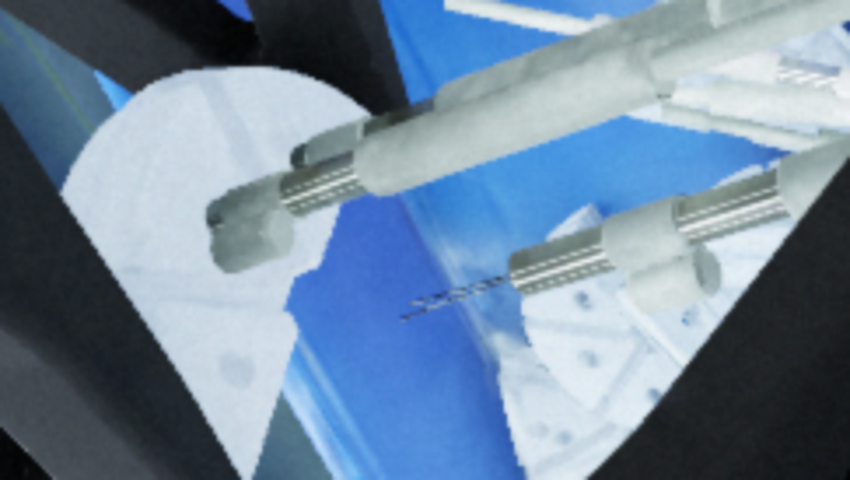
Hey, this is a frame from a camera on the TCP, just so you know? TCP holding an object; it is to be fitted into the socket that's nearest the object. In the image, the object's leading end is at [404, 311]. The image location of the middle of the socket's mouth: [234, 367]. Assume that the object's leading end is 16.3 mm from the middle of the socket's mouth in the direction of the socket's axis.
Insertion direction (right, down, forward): [-0.81, 0.24, 0.53]
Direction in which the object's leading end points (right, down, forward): [-0.84, 0.26, 0.47]
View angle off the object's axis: 54 degrees
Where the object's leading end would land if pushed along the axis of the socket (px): [247, 358]
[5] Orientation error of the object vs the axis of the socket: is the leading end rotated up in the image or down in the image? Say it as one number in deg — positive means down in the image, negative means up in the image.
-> +1
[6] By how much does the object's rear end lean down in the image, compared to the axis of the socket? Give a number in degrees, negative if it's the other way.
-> -1
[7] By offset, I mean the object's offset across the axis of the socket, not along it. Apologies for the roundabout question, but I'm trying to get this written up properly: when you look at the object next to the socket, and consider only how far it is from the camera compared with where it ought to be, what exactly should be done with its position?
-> Move it closer to the camera
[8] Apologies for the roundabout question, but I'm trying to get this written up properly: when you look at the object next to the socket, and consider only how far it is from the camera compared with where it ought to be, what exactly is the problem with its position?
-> It's too far from the camera
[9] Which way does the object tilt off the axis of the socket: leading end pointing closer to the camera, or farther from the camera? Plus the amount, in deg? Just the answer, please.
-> 4 degrees closer
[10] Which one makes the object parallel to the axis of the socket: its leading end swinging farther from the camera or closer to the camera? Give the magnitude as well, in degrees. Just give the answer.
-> 4 degrees farther
